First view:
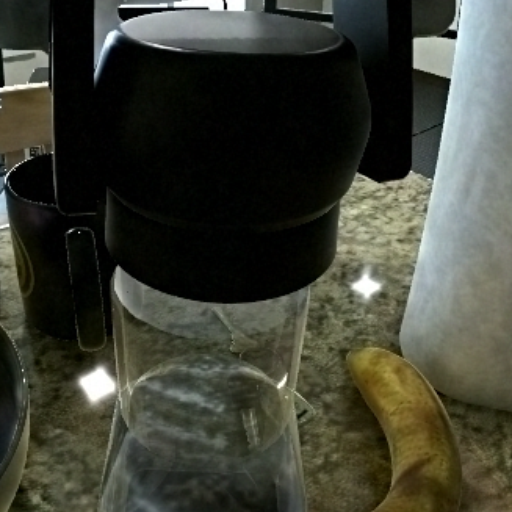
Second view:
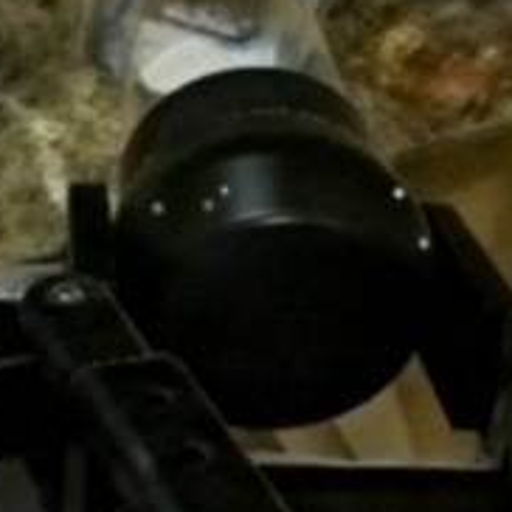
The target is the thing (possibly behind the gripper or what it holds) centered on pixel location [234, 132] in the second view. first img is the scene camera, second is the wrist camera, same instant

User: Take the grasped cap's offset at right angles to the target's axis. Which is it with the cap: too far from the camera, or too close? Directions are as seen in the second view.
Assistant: Too far from the camera, 3 mm.
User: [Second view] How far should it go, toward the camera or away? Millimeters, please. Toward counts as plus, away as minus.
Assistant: +3 mm
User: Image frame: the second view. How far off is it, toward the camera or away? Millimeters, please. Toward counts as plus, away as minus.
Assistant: -3 mm
